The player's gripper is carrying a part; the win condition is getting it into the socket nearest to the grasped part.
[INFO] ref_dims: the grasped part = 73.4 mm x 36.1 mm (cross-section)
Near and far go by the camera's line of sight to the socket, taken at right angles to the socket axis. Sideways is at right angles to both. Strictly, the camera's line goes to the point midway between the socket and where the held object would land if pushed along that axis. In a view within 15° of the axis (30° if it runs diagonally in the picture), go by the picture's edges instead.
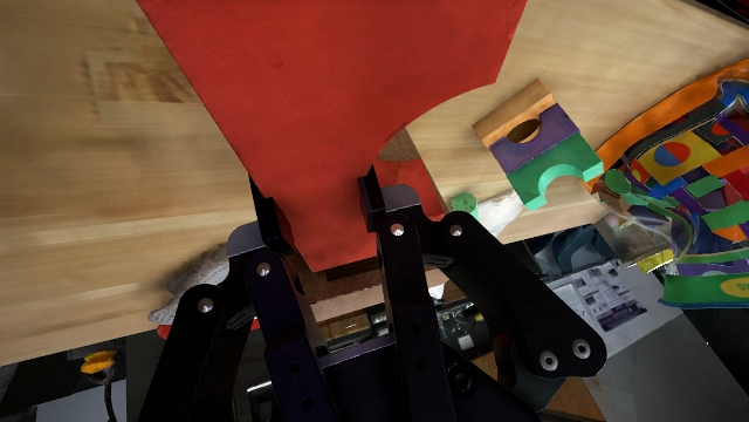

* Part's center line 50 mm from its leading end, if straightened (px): (391, 178)
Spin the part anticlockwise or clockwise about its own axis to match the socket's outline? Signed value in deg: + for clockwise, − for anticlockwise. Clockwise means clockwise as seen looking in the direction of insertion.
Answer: -4
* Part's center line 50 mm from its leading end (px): (363, 185)
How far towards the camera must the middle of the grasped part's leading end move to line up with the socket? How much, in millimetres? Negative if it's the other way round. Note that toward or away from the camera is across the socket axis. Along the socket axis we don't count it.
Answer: -4
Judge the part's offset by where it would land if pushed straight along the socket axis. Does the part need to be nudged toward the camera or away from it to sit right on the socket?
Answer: Away from it
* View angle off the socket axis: 31°
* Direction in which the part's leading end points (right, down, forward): [0.02, 0.46, 0.89]
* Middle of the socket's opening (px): (376, 239)
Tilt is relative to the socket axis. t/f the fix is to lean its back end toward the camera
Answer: false
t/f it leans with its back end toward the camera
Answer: true
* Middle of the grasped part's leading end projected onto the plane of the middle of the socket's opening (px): (362, 239)
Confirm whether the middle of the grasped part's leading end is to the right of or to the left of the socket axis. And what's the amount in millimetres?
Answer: Left, 8 mm
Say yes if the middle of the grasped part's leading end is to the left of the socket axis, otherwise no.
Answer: Yes
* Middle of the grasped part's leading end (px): (367, 229)
